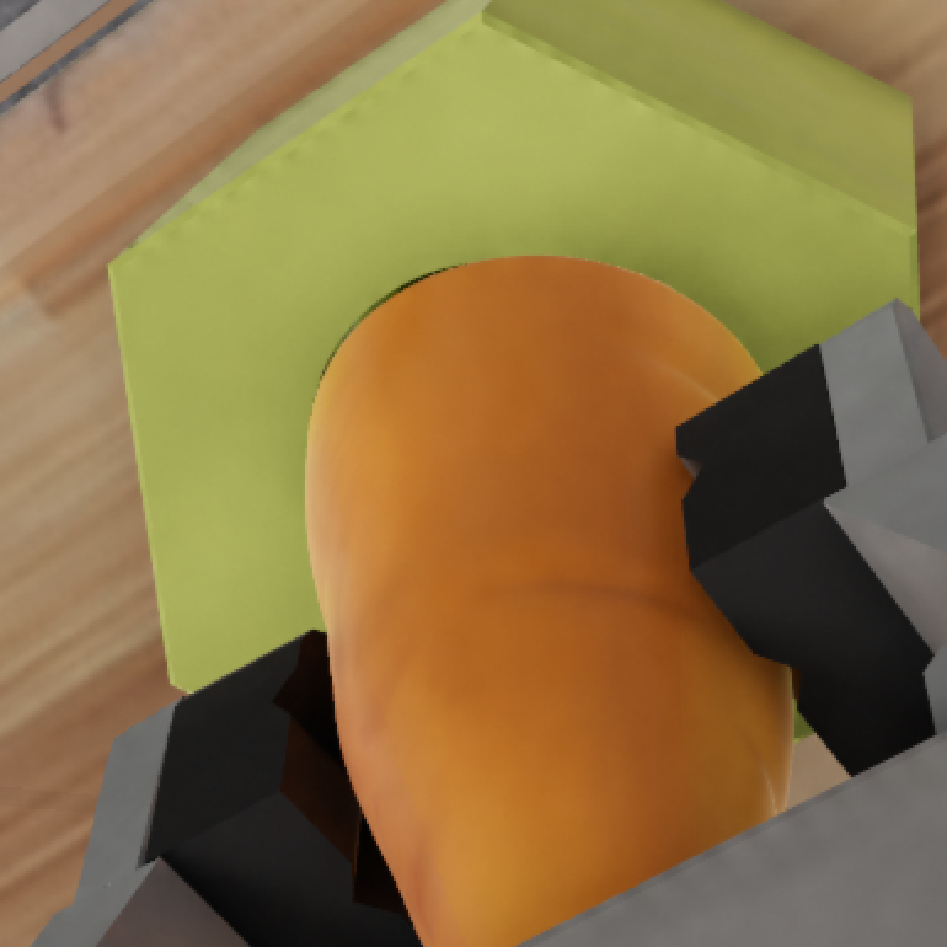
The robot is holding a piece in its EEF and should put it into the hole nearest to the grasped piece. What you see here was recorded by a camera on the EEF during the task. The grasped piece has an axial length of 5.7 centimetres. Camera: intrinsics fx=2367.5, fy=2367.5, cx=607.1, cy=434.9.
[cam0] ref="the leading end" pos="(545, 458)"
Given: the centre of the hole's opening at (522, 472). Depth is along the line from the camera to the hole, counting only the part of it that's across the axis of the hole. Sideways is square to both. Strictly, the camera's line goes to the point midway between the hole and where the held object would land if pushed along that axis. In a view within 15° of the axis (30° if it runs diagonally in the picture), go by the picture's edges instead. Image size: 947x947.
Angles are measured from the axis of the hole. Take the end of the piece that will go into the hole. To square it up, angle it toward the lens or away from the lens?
Away from the lens
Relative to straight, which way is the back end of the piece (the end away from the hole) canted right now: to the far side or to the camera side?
Far side
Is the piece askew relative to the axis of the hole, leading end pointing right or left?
left
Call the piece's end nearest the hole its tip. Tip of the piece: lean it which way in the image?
Right
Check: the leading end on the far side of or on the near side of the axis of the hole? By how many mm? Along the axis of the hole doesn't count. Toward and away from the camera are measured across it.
near side, 7.4 mm
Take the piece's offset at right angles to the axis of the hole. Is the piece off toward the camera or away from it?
toward
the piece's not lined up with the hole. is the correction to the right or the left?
to the left
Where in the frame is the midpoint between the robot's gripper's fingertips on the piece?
(564, 586)
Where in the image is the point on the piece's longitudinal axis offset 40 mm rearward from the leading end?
(556, 881)
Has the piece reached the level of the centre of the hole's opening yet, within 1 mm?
no
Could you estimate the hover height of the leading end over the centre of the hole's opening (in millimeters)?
14.1 mm
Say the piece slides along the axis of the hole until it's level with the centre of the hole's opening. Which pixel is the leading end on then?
(571, 389)
